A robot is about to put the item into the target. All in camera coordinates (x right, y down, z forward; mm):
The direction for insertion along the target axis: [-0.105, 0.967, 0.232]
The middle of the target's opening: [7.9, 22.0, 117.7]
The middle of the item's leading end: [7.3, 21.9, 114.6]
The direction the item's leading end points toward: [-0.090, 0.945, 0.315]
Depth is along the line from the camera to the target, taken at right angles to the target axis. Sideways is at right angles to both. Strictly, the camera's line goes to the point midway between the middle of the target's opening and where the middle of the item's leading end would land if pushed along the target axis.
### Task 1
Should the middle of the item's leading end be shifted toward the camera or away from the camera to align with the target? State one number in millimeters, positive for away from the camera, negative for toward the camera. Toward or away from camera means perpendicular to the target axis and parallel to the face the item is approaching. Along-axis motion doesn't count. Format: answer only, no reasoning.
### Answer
3.0
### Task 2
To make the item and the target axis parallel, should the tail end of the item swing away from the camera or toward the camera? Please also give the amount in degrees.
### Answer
Away, 5.0°
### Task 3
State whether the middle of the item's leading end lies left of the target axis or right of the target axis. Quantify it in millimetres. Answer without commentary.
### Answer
Left, 0.3 mm
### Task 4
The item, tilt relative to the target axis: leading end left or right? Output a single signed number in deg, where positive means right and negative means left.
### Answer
0.3
